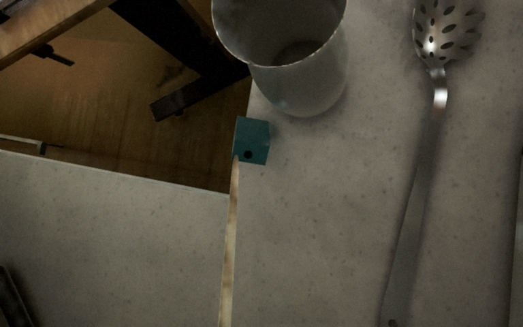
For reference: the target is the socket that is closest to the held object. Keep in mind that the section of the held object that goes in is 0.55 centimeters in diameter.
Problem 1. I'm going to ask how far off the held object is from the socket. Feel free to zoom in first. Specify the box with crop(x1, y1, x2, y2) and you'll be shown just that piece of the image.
crop(200, 90, 300, 190)
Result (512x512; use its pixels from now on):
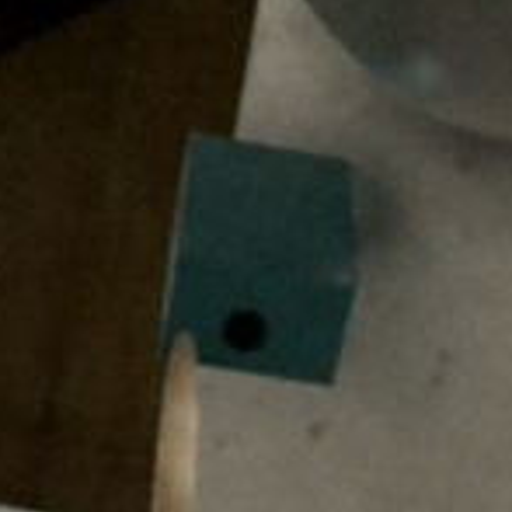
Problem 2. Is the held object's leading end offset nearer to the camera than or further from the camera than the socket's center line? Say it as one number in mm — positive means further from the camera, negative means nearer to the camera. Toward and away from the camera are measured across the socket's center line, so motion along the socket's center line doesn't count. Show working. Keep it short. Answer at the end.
Leading end at (184, 336), socket at (245, 331)
Gap along the axis ≈ 7.2 mm
Pushed straight in, it lands at (187, 314)
Its miss has a component of 13.1 px nearer to the camera
Scale that way ≈ 5.21 px/mm
Offset = 13.1 / 5.21 = 2.5 mm
So: -2.5
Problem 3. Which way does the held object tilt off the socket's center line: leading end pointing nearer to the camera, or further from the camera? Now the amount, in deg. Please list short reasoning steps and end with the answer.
If it were straight, the held object would be seen about 31° from end-on
It's seen about 31° from end-on
Its back end leans 31 - 31 = 0°
So: 0°
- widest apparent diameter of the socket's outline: 48 px
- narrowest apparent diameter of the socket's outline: 41 px
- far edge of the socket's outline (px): (243, 351)
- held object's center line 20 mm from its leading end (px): (179, 405)
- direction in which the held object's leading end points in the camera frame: [-0.02, -0.54, 0.84]
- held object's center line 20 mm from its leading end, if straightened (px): (178, 405)
